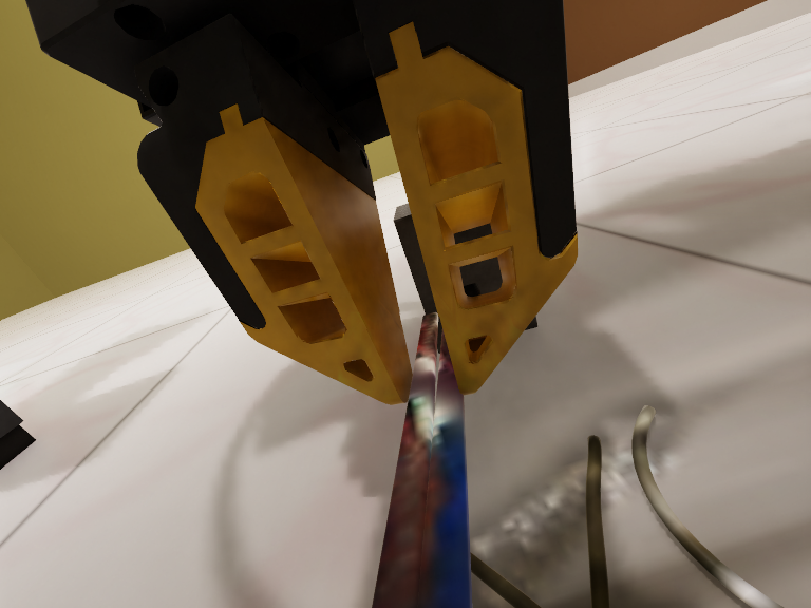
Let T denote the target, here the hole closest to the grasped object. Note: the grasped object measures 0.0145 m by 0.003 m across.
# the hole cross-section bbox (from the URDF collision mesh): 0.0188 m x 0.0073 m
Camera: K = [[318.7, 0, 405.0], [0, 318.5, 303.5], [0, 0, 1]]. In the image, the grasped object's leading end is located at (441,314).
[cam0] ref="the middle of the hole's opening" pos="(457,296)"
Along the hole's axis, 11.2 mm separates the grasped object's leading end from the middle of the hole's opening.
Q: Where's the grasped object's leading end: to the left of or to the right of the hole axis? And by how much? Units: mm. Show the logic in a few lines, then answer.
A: Leading end at (441,314), hole at (457,296)
Gap along the axis ≈ 11.2 mm
Pushed straight in, it lands at (438,302)
Its miss has a component of 19.8 px to the left
Scale that way ≈ 2.42 px/mm
Offset = 19.8 / 2.42 = 8.2 mm
Answer: 8.2 mm left
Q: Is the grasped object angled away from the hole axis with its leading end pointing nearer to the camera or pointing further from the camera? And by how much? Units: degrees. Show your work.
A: If it were straight, the grasped object would be seen about 28° from end-on
It's seen about 21° from end-on
Its tail end leans 28 - 21 = 7° nearer to the camera, so its leading end points further from the camera
Answer: 7° further
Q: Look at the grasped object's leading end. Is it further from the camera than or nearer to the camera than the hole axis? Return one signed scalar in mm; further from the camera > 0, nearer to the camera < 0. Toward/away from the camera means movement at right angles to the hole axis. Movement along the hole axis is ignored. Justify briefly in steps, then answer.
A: Leading end at (441,314), hole at (457,296)
Gap along the axis ≈ 11.2 mm
Pushed straight in, it lands at (438,302)
Its miss has a component of 0.9 px further from the camera
Scale that way ≈ 2.17 px/mm
Offset = 0.9 / 2.17 = 0.4 mm
Answer: 0.4
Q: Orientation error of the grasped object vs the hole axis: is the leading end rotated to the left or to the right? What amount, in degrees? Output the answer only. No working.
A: 5° right
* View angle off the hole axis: 25°
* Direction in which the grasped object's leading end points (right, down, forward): [0.13, -0.32, 0.94]
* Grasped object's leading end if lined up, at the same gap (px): (461,308)
